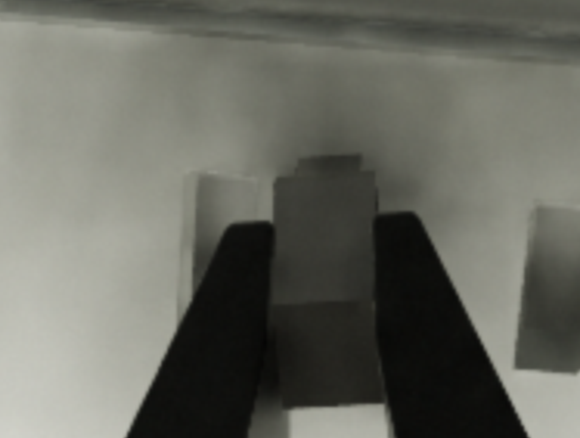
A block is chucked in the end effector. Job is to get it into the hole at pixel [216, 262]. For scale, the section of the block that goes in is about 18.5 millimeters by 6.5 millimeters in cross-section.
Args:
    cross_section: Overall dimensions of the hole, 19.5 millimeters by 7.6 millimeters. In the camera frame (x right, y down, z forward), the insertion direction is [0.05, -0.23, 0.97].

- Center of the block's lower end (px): [337, 241]

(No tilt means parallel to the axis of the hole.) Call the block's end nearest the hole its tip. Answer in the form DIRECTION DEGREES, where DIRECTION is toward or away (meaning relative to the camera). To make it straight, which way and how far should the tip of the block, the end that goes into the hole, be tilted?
away 2

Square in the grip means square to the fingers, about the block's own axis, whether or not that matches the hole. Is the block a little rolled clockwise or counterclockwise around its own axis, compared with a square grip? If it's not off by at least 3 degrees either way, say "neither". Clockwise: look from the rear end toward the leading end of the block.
neither
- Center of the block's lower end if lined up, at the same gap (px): [214, 269]

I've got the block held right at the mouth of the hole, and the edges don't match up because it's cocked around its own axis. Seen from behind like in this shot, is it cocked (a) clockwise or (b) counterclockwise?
b

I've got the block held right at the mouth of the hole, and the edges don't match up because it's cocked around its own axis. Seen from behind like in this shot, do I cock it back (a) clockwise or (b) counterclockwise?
a
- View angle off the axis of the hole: 22 degrees
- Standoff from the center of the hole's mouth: 2.0 mm
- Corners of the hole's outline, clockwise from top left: [185, 170], [258, 176], [246, 352], [176, 345]
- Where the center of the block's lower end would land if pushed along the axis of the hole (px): [338, 234]
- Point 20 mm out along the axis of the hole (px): [188, 341]
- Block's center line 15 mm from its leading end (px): [332, 302]

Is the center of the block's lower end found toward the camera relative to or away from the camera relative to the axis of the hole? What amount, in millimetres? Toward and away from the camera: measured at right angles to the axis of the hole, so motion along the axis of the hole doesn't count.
6.2 mm toward

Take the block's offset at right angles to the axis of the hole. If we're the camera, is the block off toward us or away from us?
toward us
